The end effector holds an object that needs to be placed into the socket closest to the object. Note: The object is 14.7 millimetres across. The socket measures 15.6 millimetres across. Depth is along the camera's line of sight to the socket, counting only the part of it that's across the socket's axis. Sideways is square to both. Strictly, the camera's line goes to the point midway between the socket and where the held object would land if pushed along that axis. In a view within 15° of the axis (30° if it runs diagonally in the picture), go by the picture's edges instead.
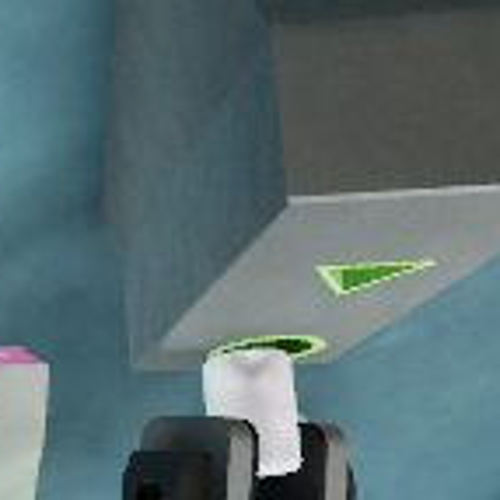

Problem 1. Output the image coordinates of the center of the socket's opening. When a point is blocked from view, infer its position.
(265, 350)

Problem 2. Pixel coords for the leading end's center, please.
(245, 358)

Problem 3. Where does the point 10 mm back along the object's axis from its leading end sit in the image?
(250, 411)

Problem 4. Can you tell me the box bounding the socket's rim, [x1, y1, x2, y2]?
[219, 339, 313, 361]

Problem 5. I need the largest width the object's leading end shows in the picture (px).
89

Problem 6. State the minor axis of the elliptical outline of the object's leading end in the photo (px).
20

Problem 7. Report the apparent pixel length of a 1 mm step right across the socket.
6.0

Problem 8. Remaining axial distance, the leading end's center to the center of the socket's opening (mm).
1.3 mm

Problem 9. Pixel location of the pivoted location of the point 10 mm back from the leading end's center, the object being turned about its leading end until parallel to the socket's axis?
(250, 411)

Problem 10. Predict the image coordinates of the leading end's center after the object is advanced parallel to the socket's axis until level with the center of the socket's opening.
(244, 351)

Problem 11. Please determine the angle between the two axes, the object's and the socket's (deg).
1.4
